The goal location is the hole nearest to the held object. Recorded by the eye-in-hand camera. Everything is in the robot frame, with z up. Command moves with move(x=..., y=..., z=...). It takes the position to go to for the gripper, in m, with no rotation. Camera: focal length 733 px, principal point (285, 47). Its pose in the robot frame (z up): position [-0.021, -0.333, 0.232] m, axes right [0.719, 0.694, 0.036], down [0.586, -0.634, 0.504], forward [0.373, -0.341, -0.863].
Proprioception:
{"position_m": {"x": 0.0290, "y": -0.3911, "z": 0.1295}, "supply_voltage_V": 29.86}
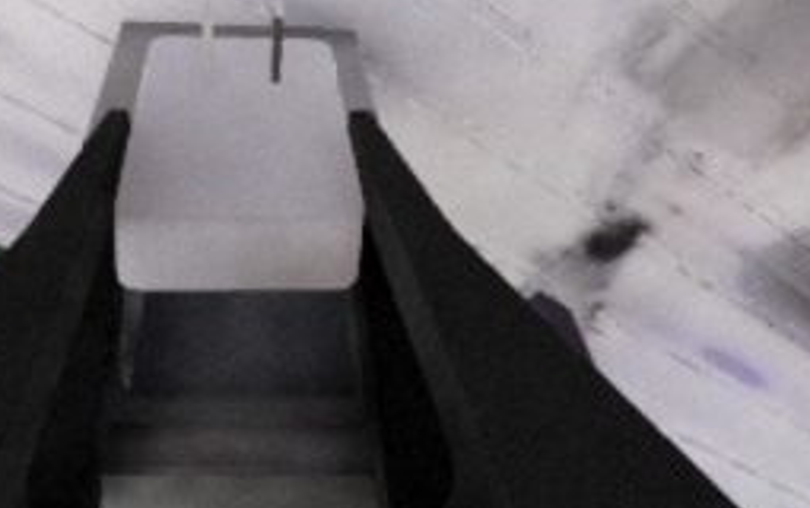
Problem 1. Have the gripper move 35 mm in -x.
move(x=-0.0060, y=-0.3911, z=0.1295)
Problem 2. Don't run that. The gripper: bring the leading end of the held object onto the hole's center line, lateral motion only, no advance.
move(x=0.0309, y=-0.3895, z=0.1317)
